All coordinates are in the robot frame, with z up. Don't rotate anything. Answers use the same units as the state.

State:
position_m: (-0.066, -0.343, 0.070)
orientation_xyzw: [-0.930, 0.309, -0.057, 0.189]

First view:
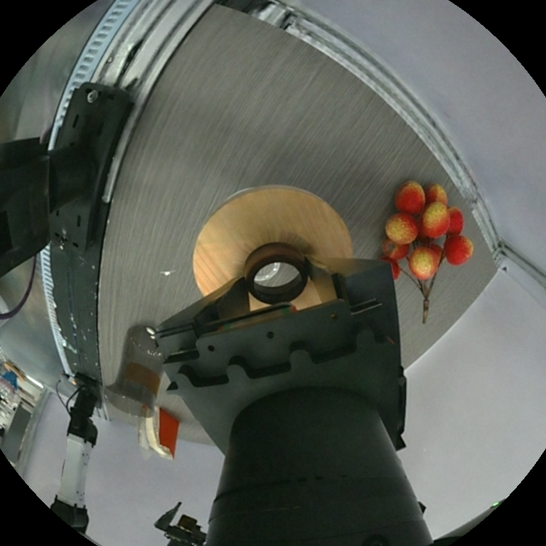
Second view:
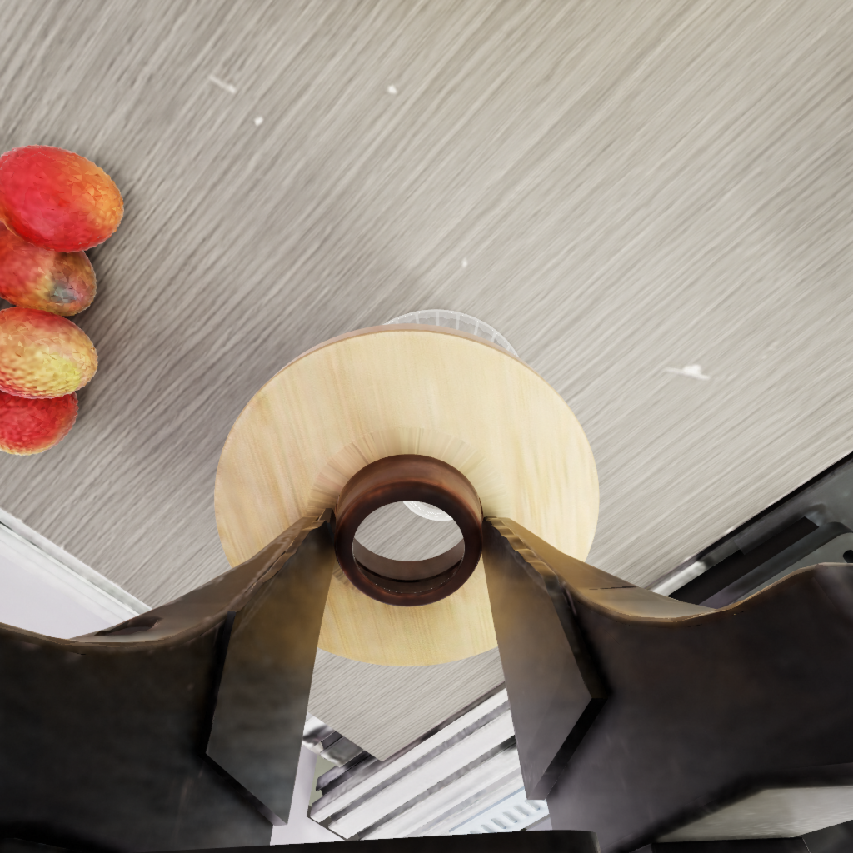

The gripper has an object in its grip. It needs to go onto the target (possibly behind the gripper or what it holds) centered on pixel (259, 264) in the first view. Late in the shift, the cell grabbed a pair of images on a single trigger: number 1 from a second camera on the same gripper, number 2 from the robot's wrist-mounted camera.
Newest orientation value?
[-0.930, 0.309, -0.057, 0.189]
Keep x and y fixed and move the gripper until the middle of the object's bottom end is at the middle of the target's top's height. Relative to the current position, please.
(0.000, 0.000, -0.009)
